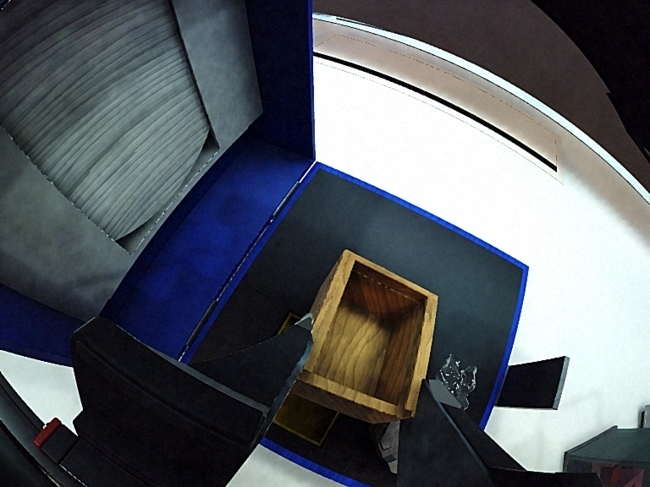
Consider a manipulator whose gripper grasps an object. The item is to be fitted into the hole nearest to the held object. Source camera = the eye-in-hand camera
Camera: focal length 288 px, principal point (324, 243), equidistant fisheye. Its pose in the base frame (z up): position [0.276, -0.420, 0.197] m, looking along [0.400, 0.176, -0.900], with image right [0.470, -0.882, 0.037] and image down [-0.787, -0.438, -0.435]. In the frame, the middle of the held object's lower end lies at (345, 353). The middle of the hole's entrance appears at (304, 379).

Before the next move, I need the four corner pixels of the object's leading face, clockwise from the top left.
(320, 286), (399, 324), (372, 424), (275, 385)
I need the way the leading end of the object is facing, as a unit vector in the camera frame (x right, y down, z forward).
[-0.31, 0.57, 0.76]
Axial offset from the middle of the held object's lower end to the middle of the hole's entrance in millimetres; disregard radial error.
Unclear from nearly end-on: probably 2 to 19 mm. A side view would settle it.
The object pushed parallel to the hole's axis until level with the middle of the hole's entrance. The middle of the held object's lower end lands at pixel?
(342, 355)
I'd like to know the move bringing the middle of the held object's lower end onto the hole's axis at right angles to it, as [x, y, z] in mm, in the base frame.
[-20.4, 11.0, 0.0]
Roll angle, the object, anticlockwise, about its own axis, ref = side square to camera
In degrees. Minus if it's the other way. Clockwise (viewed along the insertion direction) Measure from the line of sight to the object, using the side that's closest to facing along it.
34
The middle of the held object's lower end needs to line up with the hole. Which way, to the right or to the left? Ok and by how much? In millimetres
Left, 19.3 mm
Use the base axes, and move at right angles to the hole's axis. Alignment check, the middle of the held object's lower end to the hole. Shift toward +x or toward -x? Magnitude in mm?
-x, 20.4 mm
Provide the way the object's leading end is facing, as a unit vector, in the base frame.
[-0.29, 0.16, -0.94]
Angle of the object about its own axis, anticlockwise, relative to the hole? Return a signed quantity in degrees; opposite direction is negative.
6
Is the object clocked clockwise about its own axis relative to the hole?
No
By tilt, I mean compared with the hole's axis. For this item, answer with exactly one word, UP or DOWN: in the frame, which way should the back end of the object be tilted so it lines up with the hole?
DOWN
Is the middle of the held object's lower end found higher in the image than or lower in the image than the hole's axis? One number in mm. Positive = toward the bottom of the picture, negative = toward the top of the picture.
-12.8
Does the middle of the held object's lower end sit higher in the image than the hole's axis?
Yes
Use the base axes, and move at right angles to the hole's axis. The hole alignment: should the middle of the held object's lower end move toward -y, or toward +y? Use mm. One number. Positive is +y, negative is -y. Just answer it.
11.0
